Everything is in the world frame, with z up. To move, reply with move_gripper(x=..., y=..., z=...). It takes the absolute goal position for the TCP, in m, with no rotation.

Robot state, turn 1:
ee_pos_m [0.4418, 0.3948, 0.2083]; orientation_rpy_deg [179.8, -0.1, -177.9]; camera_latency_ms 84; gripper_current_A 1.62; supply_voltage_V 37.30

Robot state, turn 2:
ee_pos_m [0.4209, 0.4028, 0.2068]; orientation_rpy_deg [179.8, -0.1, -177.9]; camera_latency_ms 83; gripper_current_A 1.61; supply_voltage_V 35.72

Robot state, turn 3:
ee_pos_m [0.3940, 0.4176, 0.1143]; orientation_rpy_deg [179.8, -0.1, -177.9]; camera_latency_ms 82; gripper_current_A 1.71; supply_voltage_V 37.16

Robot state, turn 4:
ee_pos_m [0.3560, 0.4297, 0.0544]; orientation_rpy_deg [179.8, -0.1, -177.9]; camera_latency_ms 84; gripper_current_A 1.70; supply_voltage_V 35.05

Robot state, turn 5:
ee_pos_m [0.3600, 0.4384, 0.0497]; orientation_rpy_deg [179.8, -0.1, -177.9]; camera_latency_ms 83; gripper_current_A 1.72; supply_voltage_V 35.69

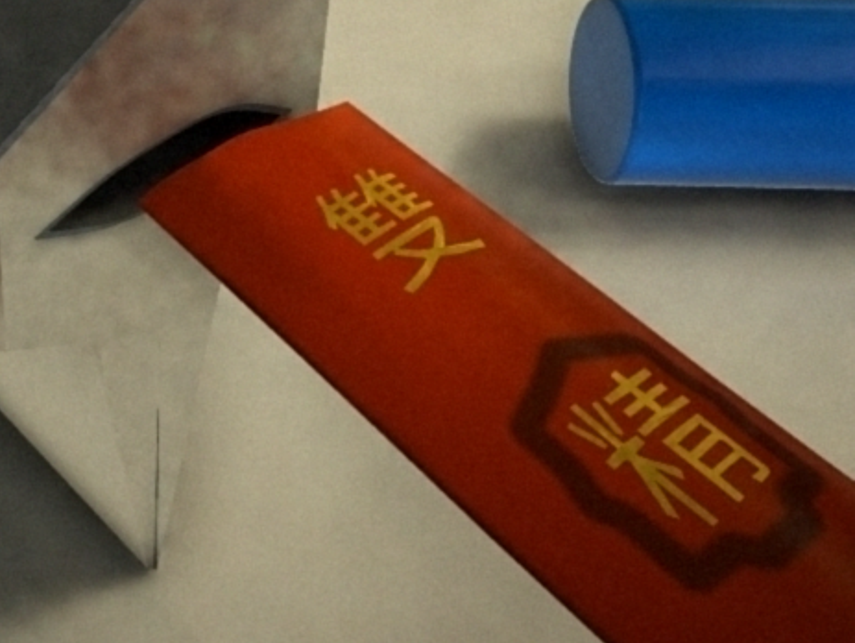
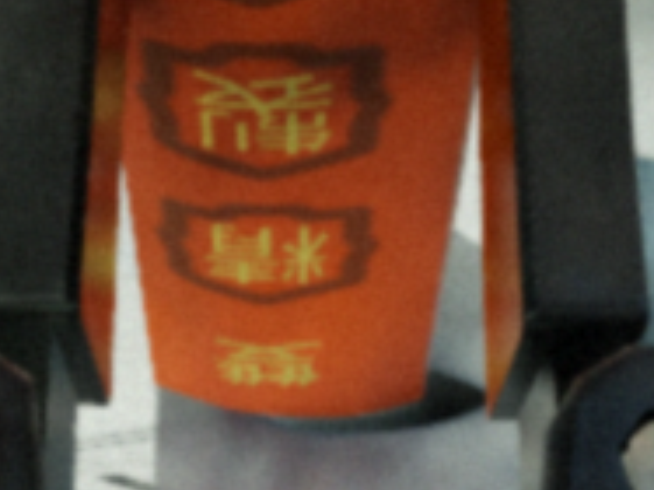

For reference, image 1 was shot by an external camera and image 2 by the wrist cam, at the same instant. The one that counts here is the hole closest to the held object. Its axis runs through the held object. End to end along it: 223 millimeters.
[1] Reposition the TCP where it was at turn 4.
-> move_gripper(x=0.3560, y=0.4297, z=0.0544)
